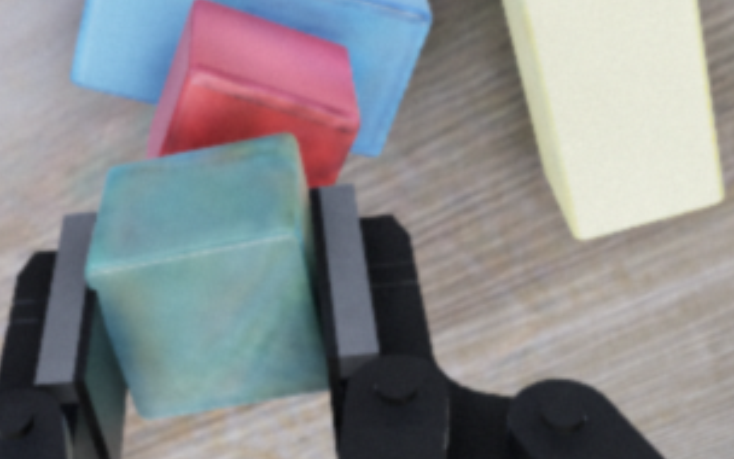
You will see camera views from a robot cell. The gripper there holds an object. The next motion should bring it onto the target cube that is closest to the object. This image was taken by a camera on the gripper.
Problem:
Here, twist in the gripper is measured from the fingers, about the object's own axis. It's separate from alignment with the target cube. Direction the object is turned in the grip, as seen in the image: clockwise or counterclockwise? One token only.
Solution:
counterclockwise

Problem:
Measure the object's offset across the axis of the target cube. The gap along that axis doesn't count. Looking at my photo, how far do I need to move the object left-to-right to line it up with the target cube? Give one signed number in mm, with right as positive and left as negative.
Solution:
+4.5 mm

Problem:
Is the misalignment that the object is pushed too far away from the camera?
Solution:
Yes

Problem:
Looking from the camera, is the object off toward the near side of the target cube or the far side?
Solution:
Far side

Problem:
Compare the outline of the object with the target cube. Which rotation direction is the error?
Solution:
Counterclockwise
